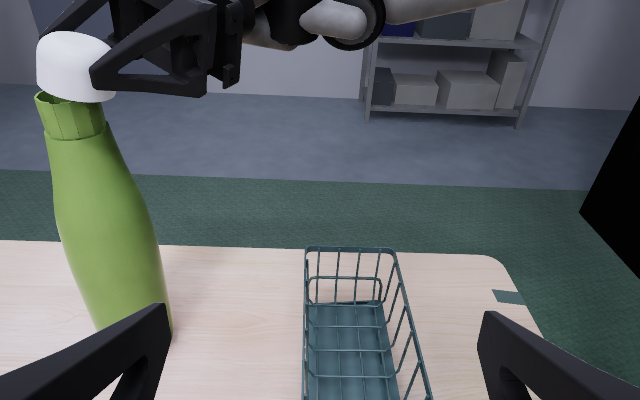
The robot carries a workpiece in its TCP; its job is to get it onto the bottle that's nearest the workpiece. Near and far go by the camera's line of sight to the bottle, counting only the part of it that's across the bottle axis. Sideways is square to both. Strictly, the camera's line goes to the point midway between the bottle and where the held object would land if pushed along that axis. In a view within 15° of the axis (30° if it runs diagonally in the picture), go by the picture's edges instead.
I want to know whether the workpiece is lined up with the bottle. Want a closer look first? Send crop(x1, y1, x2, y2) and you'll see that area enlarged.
crop(0, 0, 150, 150)
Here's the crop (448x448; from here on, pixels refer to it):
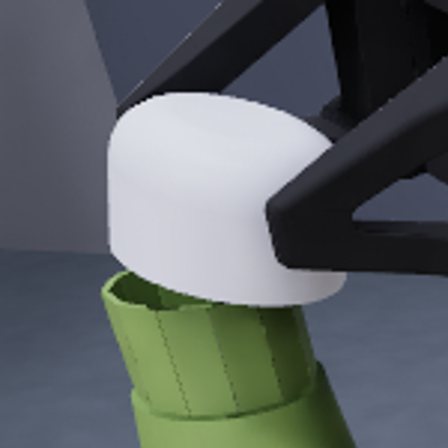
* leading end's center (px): [232, 259]

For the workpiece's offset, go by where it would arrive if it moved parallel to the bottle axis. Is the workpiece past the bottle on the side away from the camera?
No

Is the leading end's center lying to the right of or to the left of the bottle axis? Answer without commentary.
right

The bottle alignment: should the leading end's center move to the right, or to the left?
left
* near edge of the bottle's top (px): [206, 307]
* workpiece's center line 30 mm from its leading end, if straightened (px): [190, 112]
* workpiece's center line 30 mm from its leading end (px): [237, 120]
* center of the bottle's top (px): [198, 279]
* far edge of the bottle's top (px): [192, 254]

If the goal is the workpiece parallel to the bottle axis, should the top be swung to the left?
yes

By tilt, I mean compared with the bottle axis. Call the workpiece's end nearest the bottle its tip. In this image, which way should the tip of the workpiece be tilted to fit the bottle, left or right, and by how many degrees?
Right, 15 degrees
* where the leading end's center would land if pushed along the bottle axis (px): [243, 297]
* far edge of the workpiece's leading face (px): [223, 218]
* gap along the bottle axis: 8.4 mm
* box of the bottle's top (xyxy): [102, 252, 289, 309]
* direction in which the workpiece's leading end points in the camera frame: [-0.33, 0.80, 0.50]
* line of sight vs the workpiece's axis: 66°
